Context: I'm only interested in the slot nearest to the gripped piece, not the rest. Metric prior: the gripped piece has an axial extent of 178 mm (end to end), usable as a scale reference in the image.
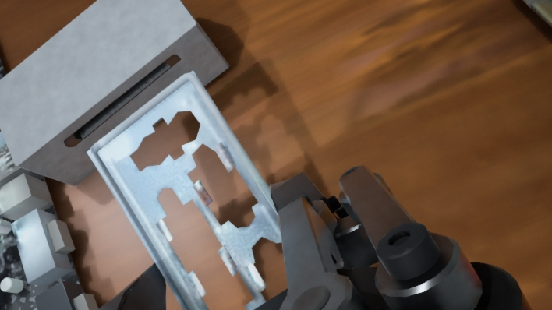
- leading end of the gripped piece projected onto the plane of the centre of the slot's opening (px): [108, 61]
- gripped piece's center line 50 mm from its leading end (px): [209, 223]

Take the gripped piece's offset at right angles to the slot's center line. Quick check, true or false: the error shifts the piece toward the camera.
True

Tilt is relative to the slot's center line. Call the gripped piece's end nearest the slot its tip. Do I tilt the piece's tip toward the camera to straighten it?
No.

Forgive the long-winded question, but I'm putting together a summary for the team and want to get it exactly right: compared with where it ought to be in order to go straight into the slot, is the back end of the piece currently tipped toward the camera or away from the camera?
Away
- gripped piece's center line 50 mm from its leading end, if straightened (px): [200, 218]
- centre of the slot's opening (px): [120, 101]
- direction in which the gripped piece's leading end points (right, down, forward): [-0.55, -0.82, 0.17]
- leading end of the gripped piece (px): [136, 109]
